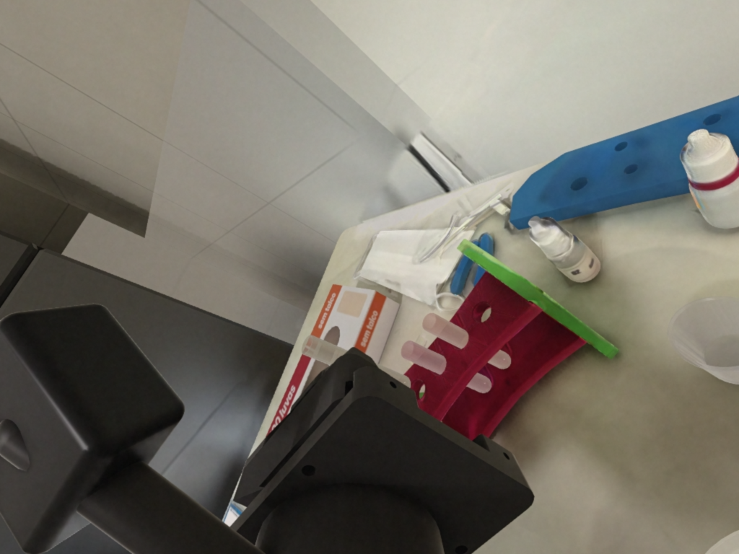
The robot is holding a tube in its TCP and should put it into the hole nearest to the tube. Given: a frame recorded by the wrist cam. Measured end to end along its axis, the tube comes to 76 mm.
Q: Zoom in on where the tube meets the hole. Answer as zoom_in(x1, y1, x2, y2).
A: zoom_in(360, 340, 460, 440)
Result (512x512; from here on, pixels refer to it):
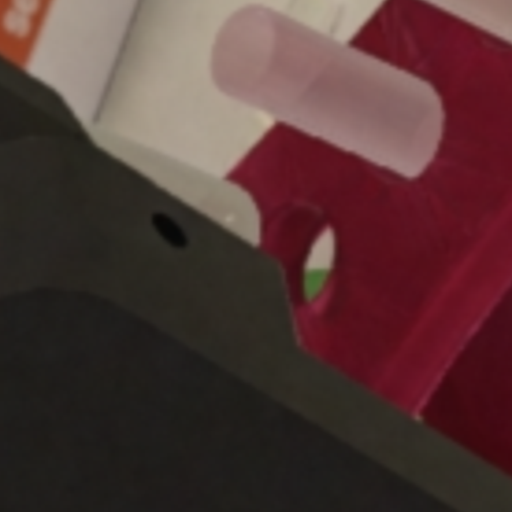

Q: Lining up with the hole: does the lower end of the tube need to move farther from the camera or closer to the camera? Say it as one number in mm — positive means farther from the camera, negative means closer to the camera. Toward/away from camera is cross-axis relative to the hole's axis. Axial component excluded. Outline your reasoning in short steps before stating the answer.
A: Leading end at (246, 238), hole at (290, 254)
Gap along the axis ≈ 2.4 mm
Pushed straight in, it lands at (260, 243)
Its miss has a component of 32.4 px farther from the camera
Scale that way ≈ 5.7 px/mm
Offset = 32.4 / 5.7 = 5.7 mm
Answer: -5.7

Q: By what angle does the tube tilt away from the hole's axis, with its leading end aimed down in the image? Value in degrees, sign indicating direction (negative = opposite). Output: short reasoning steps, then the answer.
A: Leading end at (246, 238)
10 mm back along its center line: (188, 214)
If it were straight, that would be at (188, 215)
The difference has a component of 1.0 px up in the image
At about 8.48 px/mm, that's 1.0 / 8.48 = 0.1 mm
Its tail end leans asin(0.1 / 10) = 1° that way, so its leading end points down in the image
Answer: +1
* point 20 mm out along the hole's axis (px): (171, 207)
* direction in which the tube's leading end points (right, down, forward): [0.76, 0.44, 0.48]
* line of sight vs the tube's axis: 48°
